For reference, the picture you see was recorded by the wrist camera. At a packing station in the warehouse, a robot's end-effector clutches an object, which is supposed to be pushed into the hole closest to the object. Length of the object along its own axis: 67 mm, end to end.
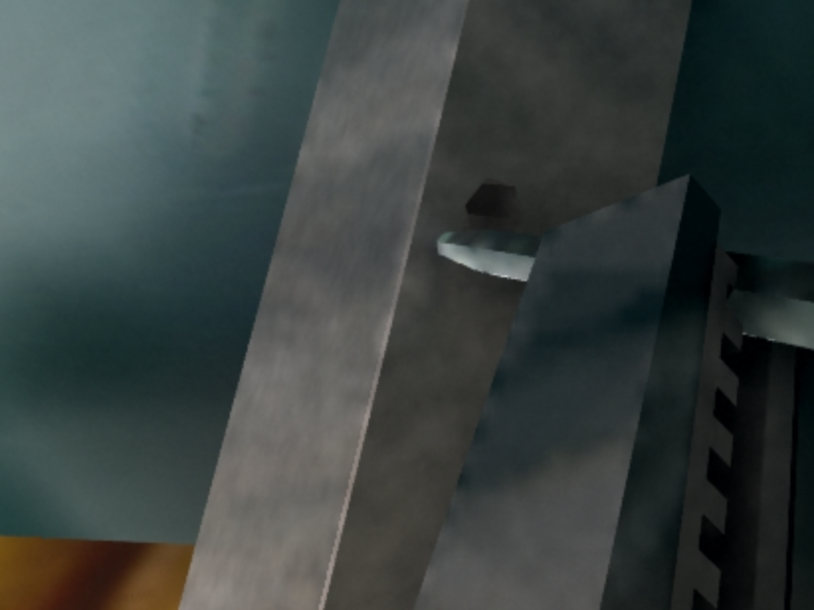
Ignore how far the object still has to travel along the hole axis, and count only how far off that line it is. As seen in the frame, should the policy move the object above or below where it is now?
Above
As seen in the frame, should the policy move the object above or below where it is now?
Above
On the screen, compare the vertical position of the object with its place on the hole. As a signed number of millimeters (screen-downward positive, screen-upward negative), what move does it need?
-3.8 mm
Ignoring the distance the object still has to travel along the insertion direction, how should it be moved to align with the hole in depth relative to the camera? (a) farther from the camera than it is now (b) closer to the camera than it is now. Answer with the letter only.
a
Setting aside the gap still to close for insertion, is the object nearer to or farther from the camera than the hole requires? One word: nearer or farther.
nearer
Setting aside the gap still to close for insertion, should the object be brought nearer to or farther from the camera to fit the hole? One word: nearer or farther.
farther
